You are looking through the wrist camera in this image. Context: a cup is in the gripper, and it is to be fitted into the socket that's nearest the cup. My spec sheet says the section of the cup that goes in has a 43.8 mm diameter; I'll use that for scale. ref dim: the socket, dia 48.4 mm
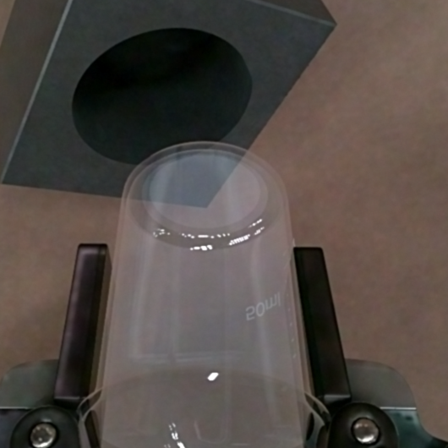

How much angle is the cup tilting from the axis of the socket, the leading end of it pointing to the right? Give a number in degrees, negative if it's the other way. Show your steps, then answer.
Leading end at (204, 192)
50 mm back along its center line: (202, 372)
If it were straight, that would be at (261, 371)
The difference has a component of 56.5 px to the left
At about 4.71 px/mm, that's 56.5 / 4.71 = 12.0 mm
Its back end leans asin(12.0 / 50) = 14° that way, so its leading end points to the right
=> 14
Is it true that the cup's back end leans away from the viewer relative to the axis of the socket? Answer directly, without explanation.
No
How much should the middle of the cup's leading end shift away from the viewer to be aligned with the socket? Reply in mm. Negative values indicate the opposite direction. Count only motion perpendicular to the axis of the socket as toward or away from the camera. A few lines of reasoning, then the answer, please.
Leading end at (204, 192), socket at (164, 103)
Gap along the axis ≈ 18.0 mm
Pushed straight in, it lands at (189, 144)
Its miss has a component of 46.7 px away from the viewer
Scale that way ≈ 2.49 px/mm
Offset = 46.7 / 2.49 = 18.8 mm
=> -18.8
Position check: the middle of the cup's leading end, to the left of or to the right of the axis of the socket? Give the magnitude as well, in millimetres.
3.3 mm right
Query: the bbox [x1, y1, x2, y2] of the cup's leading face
[128, 137, 281, 238]
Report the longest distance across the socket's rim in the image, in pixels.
183
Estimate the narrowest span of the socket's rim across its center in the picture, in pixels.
132
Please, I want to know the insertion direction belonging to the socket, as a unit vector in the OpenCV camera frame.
[-0.23, -0.71, 0.67]
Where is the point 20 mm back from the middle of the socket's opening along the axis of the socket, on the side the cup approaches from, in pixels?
(180, 158)
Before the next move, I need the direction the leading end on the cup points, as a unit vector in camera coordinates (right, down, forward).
[0.02, -0.70, 0.72]
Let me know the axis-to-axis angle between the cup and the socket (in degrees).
15
